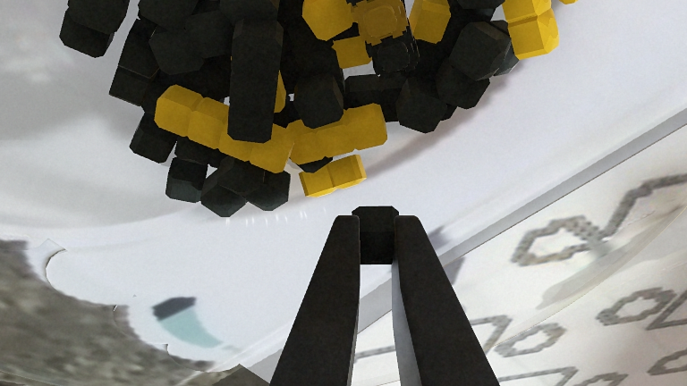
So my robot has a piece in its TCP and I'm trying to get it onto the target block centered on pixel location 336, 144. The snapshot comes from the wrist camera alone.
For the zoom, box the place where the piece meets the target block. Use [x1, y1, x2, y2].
[220, 30, 530, 340]
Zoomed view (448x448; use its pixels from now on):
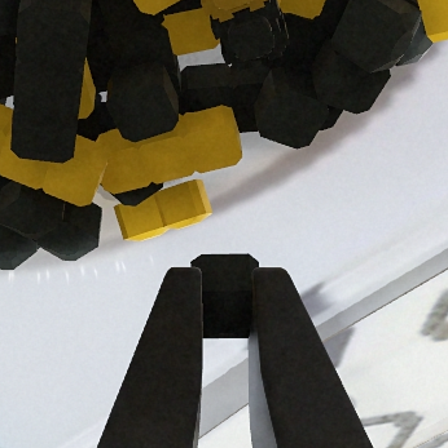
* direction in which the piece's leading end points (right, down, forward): [0.00, -0.67, 0.74]
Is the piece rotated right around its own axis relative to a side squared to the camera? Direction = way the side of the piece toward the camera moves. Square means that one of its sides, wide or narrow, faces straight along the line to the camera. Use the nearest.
yes
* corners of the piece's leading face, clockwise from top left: (190, 254), (259, 253), (256, 300), (190, 301)
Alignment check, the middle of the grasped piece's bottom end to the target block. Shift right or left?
left
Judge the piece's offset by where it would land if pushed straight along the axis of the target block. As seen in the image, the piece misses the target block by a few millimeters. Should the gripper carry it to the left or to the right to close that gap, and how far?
To the left, 7 mm
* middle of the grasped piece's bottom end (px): (224, 278)
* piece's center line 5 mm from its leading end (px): (225, 306)
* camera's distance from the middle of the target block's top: 12.3 cm
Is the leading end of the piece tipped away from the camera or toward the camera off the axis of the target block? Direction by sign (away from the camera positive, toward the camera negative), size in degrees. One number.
0
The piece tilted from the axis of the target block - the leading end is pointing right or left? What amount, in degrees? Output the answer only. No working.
right, 2°
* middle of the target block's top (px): (168, 164)
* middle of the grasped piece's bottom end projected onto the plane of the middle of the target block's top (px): (214, 172)
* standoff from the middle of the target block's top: 22 mm
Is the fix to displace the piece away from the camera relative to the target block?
No
